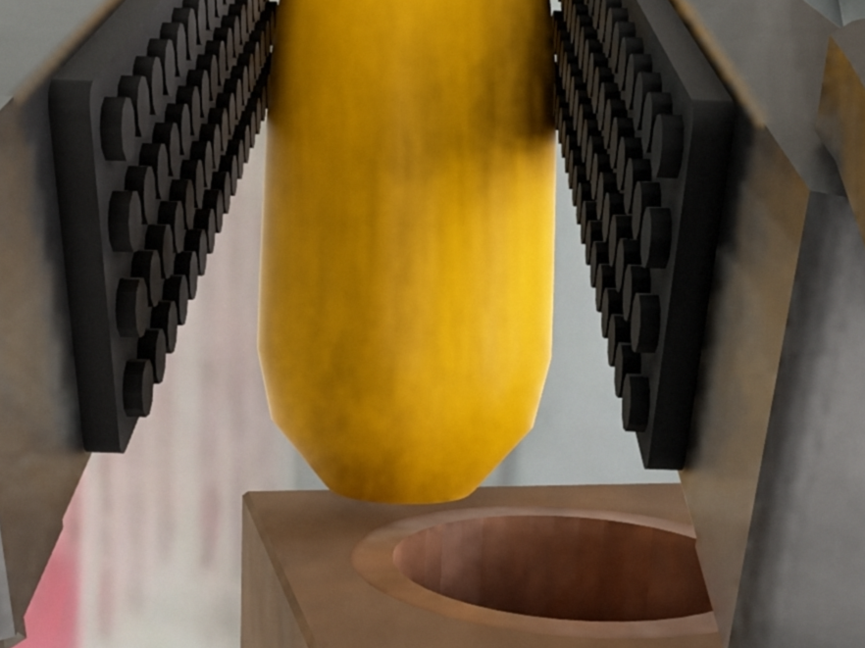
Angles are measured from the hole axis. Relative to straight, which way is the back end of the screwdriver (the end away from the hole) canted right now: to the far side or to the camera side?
Far side
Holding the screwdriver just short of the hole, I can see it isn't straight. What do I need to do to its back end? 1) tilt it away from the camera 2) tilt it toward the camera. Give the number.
2
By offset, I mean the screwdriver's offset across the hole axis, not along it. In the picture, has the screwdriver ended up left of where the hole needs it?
Yes
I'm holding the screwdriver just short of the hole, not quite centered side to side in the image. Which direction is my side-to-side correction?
Rightward.
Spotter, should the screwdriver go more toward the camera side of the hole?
Yes
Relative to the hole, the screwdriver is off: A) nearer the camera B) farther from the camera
B
